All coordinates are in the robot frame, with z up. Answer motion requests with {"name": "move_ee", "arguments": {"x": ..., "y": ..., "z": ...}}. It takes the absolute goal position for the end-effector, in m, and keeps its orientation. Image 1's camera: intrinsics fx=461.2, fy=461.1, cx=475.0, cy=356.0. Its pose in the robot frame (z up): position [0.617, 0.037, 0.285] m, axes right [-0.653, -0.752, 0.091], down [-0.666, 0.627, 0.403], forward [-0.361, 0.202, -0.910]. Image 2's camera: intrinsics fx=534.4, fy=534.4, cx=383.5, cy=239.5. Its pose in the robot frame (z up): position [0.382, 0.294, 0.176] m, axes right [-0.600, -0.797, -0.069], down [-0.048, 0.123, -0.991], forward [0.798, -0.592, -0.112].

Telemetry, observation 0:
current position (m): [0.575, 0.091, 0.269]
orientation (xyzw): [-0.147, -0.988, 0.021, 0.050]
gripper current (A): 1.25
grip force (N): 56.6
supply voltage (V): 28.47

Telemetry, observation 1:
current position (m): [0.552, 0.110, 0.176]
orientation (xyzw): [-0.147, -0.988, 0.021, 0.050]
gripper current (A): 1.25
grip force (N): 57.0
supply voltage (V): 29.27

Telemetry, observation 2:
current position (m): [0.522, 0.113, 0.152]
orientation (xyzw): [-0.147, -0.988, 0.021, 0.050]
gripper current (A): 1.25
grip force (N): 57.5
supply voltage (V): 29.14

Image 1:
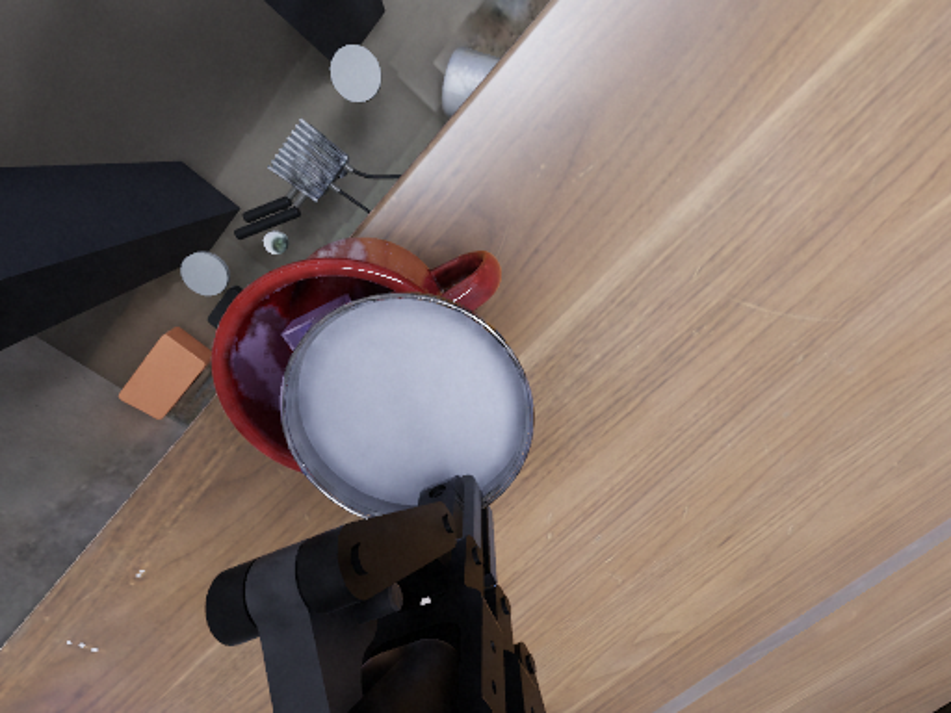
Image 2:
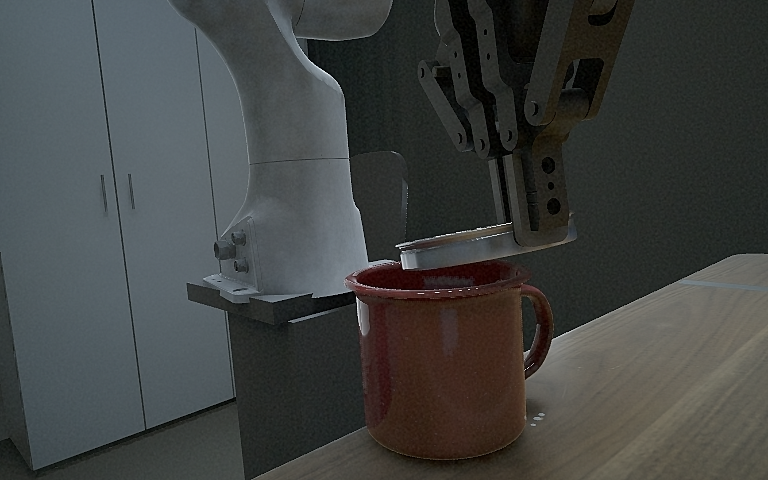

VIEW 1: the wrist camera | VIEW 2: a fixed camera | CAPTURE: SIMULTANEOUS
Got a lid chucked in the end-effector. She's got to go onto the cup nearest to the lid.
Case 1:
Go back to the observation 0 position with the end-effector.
{"name": "move_ee", "arguments": {"x": 0.575, "y": 0.091, "z": 0.269}}
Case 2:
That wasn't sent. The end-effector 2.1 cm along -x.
{"name": "move_ee", "arguments": {"x": 0.501, "y": 0.113, "z": 0.152}}
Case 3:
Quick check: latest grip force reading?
57.5 N
